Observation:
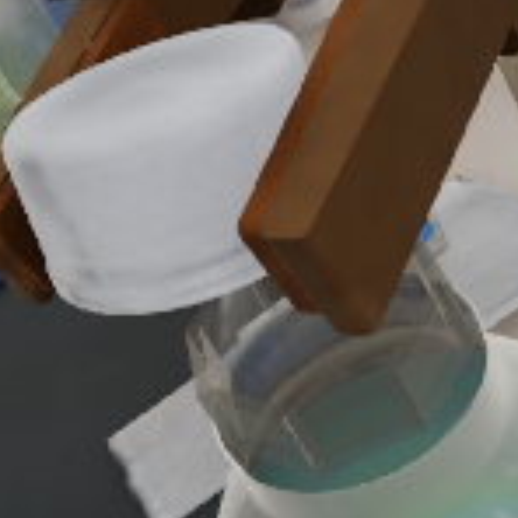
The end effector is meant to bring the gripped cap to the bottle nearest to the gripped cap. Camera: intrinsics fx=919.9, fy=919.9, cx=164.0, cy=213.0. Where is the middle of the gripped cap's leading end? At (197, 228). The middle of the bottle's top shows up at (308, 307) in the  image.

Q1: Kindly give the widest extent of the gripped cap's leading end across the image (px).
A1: 310 px

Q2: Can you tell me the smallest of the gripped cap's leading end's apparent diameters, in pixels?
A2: 129 px

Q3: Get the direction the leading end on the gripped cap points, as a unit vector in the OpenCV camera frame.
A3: [0.33, 0.86, 0.39]

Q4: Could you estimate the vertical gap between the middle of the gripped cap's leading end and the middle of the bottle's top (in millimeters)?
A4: 4.8 mm

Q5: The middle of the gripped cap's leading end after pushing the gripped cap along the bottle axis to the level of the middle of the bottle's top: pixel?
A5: (218, 262)

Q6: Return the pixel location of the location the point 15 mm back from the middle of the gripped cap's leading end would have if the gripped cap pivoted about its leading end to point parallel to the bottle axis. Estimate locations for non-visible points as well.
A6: (124, 107)

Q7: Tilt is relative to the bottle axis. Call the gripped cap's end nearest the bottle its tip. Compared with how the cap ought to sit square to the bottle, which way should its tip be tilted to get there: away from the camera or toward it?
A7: Away from the camera

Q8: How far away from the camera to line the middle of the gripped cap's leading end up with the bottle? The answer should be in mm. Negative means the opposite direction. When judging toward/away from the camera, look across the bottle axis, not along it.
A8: -13.6

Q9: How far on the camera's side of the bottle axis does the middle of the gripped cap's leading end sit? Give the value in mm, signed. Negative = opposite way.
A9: -13.6

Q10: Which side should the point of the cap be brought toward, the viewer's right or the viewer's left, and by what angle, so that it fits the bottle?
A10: The viewer's right, 10°

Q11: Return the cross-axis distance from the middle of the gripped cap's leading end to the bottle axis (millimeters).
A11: 14.5 mm

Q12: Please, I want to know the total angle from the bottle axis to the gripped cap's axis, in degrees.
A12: 12°
